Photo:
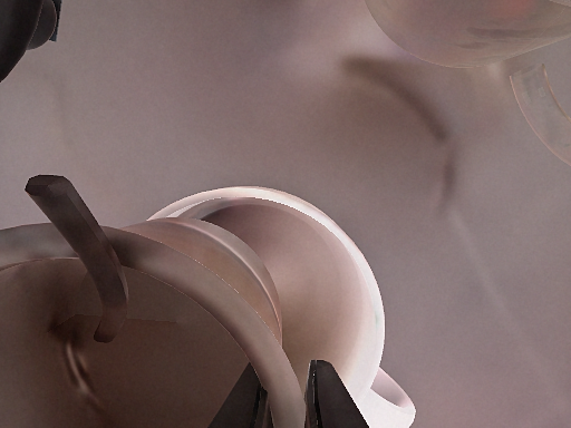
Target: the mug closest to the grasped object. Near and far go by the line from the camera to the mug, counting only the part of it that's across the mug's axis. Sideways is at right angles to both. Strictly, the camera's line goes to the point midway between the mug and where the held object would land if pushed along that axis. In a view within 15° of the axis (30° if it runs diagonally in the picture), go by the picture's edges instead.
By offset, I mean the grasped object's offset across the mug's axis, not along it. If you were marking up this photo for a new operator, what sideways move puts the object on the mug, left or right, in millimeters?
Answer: Right, 21.4 mm

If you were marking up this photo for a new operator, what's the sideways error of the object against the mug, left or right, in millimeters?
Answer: Left, 21.4 mm

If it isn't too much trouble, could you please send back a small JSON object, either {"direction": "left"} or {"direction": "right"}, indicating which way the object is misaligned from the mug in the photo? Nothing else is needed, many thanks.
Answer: {"direction": "left"}

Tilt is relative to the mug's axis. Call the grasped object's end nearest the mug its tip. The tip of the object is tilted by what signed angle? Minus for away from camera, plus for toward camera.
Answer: -4°
